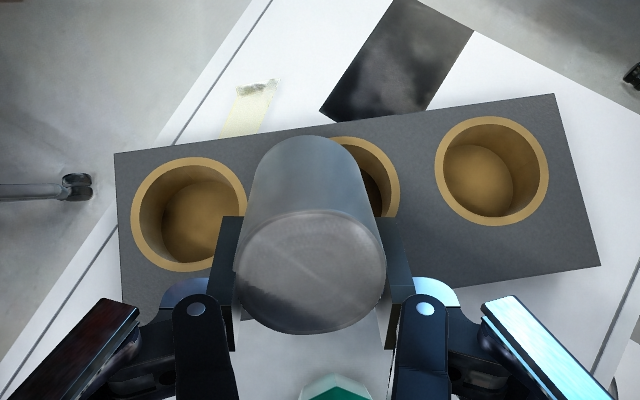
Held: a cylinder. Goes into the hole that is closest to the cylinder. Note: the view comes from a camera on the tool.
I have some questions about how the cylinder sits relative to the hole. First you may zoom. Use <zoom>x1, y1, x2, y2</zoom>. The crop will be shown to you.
<zoom>130, 0, 510, 380</zoom>
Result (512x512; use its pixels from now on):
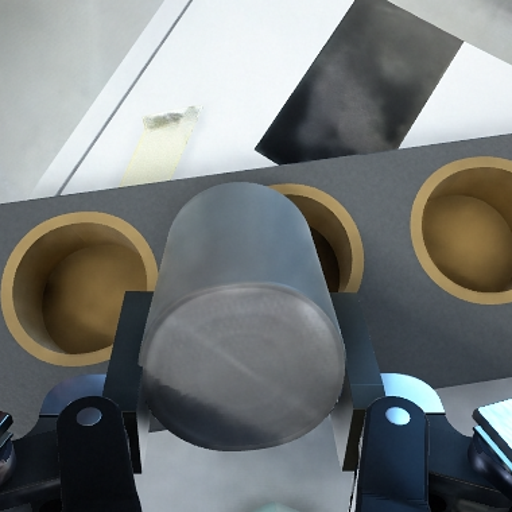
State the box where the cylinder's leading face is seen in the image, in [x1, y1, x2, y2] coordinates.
[167, 181, 311, 312]
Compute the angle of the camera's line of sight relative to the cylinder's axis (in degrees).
25°
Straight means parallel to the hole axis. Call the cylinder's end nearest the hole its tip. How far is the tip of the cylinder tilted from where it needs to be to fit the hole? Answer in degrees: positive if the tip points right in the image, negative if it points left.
-2°
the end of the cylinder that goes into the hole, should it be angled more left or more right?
right
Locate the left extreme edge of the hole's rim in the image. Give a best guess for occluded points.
(218, 256)
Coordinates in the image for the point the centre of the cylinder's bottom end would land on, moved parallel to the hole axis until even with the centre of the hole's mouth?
(241, 266)
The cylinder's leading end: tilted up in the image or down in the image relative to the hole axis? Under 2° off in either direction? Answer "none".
up
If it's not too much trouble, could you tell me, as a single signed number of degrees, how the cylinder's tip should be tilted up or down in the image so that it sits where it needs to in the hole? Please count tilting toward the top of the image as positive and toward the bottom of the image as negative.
-39°
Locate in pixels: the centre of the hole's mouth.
(286, 257)
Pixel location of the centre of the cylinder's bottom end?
(239, 250)
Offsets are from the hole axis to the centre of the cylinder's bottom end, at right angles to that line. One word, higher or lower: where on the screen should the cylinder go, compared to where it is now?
higher
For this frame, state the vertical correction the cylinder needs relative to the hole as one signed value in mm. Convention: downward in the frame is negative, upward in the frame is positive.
+3.3 mm
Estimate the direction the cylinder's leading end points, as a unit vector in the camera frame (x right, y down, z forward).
[-0.03, -0.45, 0.89]
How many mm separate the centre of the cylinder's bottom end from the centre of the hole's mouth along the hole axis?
Hard to tell from nearly end-on: about 11 to 33 mm. A look from the side would help.
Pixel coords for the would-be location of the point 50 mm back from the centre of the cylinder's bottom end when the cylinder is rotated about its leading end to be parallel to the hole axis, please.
(236, 194)
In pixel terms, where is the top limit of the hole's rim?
(285, 193)
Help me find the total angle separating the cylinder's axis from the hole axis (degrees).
39°
